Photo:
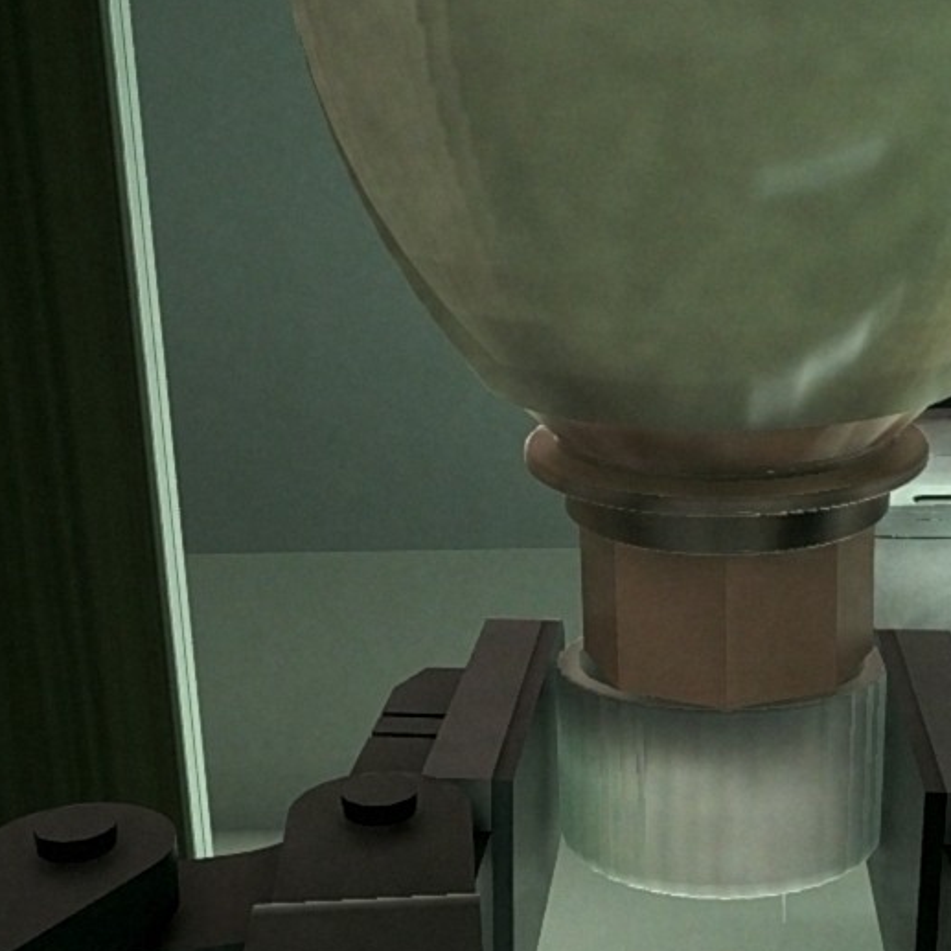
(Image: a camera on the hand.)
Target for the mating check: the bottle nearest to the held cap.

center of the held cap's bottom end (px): [721, 657]
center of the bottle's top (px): [728, 649]
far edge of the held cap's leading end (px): [721, 614]
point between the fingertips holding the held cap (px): [715, 751]
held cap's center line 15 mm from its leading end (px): [721, 822]
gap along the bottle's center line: 3.5 mm
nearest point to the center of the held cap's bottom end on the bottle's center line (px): [728, 689]
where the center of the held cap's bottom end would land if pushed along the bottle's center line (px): [721, 619]

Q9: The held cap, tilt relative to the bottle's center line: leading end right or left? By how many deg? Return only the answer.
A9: right, 1 degree

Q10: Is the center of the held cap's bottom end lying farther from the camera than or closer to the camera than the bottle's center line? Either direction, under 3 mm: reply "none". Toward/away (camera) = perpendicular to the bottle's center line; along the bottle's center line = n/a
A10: farther

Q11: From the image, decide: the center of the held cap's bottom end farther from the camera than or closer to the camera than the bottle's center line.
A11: farther

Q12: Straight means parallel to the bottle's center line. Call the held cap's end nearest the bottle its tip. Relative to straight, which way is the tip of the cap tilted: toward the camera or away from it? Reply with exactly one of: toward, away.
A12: away
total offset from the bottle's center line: 6.8 mm
